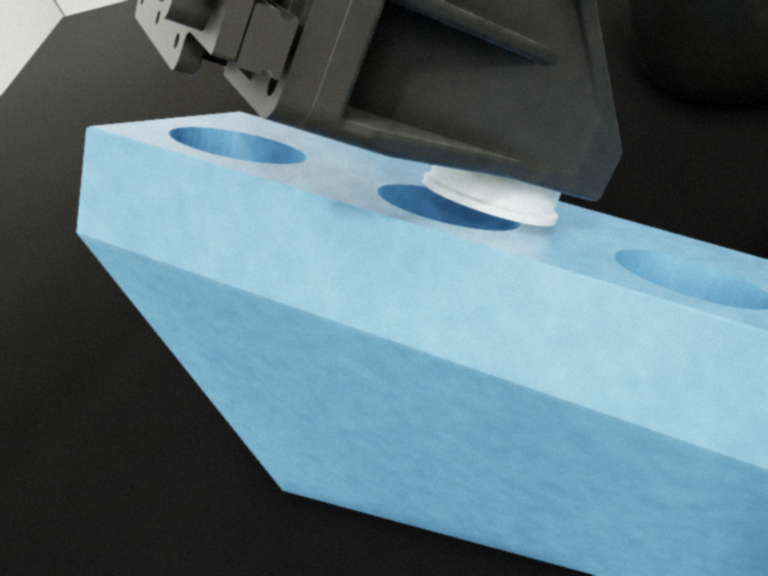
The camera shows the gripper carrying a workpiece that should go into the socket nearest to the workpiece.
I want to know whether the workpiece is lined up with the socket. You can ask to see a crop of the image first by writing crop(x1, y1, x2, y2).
crop(340, 20, 700, 380)
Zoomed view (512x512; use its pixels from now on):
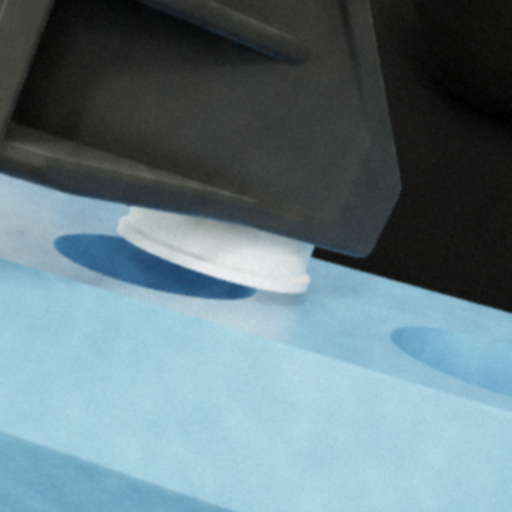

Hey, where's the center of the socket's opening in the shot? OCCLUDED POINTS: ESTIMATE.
[155, 264]

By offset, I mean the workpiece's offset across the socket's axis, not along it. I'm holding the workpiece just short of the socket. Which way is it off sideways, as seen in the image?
Right.

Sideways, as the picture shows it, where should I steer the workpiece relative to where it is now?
Further left

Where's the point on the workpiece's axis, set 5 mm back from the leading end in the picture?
[221, 228]

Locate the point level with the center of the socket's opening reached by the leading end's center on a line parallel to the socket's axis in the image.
[205, 279]

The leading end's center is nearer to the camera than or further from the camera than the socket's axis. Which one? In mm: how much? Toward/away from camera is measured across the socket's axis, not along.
nearer, 1 mm

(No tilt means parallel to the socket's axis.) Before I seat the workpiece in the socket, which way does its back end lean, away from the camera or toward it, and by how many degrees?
Away from the camera, by 2 degrees.

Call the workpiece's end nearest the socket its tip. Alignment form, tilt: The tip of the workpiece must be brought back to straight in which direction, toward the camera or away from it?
The tip must be brought back 2° away from the camera.

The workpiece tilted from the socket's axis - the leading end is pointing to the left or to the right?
left

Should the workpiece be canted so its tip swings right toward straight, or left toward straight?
Right

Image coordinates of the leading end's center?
[211, 257]

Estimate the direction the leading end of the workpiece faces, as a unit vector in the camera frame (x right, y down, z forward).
[-0.28, 0.91, 0.30]

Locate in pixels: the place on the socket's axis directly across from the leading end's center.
[160, 243]
